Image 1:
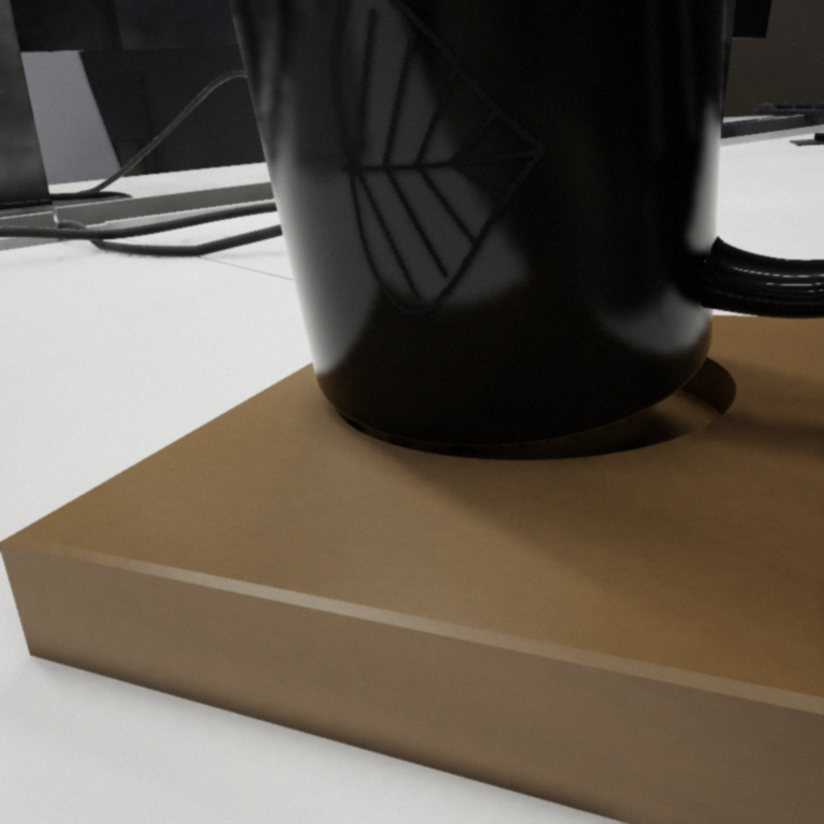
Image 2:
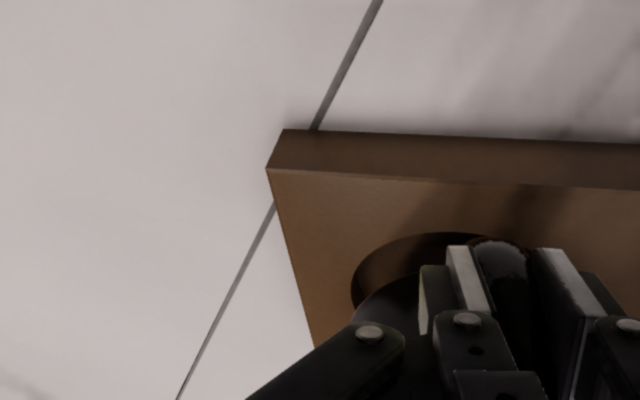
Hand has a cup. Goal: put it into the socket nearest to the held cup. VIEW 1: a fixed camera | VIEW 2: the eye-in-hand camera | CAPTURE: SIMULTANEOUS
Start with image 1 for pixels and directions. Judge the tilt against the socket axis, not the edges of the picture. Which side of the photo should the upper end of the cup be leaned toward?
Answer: The right.

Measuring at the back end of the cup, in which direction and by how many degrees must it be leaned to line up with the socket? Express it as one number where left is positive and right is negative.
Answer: -3°

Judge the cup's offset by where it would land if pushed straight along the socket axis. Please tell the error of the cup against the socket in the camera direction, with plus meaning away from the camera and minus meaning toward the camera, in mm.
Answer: +1 mm

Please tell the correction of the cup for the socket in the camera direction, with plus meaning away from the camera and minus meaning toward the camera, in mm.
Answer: -1 mm

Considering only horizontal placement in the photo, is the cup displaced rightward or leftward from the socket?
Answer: It's displaced leftward.

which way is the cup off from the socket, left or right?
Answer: left

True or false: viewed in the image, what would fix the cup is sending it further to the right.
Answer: True

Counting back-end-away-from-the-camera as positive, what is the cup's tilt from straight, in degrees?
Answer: -10 degrees

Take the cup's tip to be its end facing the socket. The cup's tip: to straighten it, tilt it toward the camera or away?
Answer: Toward, by 10°.
